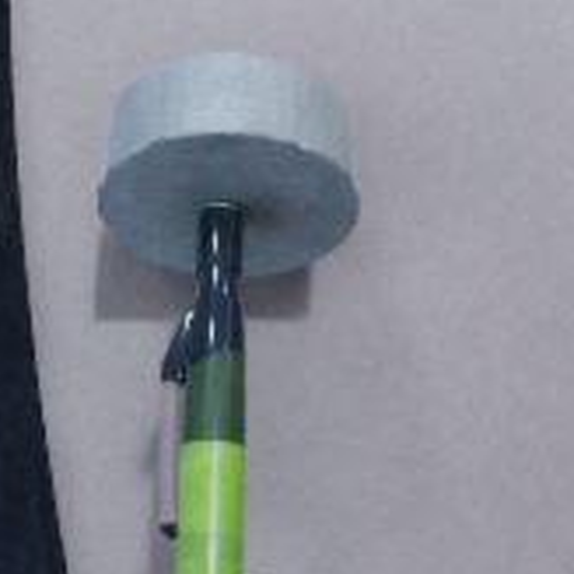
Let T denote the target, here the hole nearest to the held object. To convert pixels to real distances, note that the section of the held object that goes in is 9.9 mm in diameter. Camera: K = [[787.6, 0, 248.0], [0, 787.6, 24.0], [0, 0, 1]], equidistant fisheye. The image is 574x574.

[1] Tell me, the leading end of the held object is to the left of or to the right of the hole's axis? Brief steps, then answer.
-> Leading end at (221, 210), hole at (228, 215)
Gap along the axis ≈ 0.1 mm
Pushed straight in, it lands at (221, 209)
Its miss has a component of 7.2 px left
Scale that way ≈ 4.71 px/mm
Offset = 7.2 / 4.71 = 1.5 mm
=> left
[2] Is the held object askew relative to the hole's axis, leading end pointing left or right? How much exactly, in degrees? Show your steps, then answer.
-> Leading end at (221, 210)
50 mm back along its center line: (213, 438)
If it were straight, that would be at (213, 436)
The difference has a component of 0.2 px right
At about 5.62 px/mm, that's 0.2 / 5.62 = 0.0 mm
Its back end leans asin(0.0 / 50) = 0° that way
=> 0°
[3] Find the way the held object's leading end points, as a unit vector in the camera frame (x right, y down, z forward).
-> [0.01, -0.69, 0.72]
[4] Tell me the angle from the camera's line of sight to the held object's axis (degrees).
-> 57°
